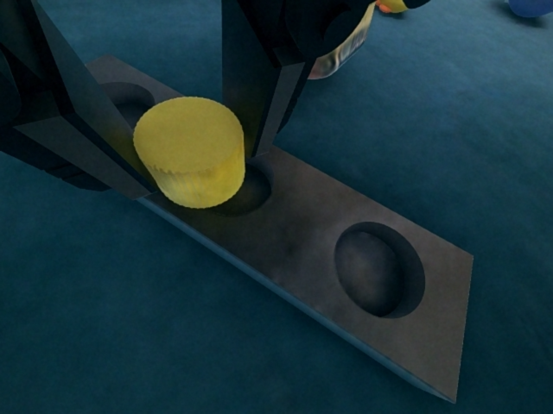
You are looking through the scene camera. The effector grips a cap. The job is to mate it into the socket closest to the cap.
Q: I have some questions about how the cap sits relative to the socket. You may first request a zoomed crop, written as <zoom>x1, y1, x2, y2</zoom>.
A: <zoom>20, 60, 310, 350</zoom>
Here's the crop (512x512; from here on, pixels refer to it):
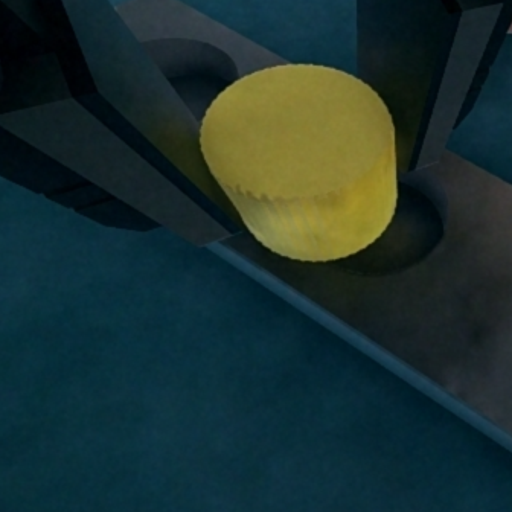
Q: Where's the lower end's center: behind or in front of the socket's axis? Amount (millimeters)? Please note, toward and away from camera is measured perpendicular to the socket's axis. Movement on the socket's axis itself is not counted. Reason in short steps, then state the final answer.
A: Lower end at (322, 196), socket at (374, 206)
Gap along the axis ≈ 1.4 mm
Pushed straight in, it lands at (324, 200)
Its miss has a component of 14.2 px away from the viewer
Scale that way ≈ 3.97 px/mm
Offset = 14.2 / 3.97 = 3.6 mm
Final answer: behind, 3.6 mm
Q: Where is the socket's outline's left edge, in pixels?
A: (296, 219)
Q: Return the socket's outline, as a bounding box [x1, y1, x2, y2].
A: [296, 149, 448, 274]
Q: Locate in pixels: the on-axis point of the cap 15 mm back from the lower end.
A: (306, 143)
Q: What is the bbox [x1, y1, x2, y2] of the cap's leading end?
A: [243, 140, 397, 262]
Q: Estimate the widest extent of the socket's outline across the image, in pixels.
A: 153 px
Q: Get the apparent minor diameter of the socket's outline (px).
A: 124 px
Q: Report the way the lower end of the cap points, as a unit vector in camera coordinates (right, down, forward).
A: [-0.12, 0.44, 0.89]
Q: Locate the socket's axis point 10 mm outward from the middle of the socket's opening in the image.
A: (371, 175)
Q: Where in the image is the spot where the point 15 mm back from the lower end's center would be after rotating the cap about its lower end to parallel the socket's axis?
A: (306, 143)
